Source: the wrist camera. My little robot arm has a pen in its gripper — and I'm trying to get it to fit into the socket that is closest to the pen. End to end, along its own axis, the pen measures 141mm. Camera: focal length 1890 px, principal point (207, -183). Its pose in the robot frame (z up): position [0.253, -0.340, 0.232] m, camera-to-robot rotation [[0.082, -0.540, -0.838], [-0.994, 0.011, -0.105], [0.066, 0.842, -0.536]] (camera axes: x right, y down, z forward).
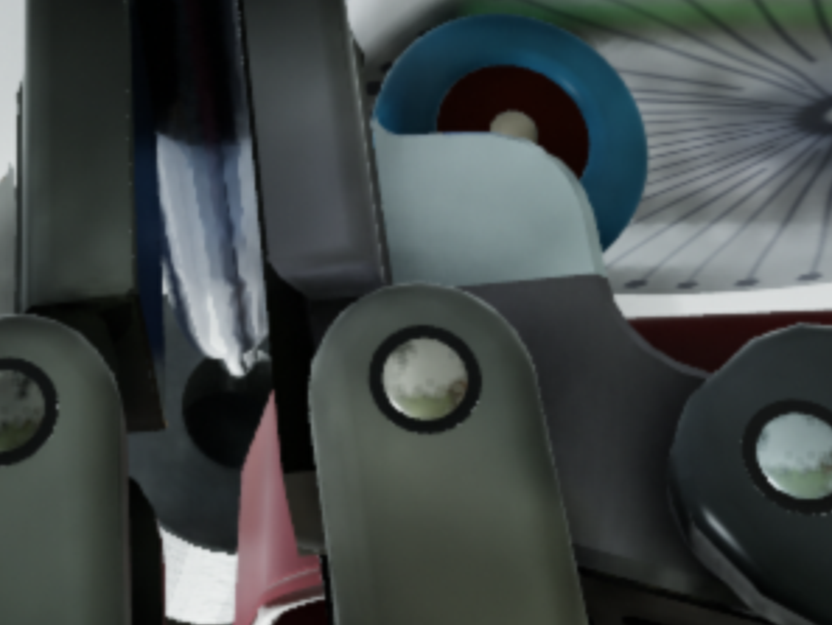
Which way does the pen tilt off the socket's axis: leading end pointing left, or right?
Right
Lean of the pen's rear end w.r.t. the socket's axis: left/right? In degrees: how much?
Left, 9 deg
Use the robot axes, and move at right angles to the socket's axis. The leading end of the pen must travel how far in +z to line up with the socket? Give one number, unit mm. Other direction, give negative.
+3.0
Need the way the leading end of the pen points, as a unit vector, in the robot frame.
[-0.99, -0.14, 0.07]
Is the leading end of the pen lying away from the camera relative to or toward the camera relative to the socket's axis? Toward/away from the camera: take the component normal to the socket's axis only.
Away
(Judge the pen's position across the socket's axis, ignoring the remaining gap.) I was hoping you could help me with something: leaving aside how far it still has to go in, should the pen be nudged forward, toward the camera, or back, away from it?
forward
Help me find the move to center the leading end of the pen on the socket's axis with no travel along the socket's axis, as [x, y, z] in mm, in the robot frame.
[0.0, -0.5, 3.0]
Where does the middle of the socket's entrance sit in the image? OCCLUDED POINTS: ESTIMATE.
(240, 406)
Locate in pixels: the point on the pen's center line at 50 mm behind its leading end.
(206, 125)
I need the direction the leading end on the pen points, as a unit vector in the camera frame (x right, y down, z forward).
[0.06, 0.59, 0.80]
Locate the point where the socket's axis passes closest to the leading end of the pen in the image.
(246, 388)
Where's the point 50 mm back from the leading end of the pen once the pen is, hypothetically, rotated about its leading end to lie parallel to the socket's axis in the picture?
(301, 162)
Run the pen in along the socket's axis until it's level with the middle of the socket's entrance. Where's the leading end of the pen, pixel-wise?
(232, 377)
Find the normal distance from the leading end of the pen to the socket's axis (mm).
3.1 mm
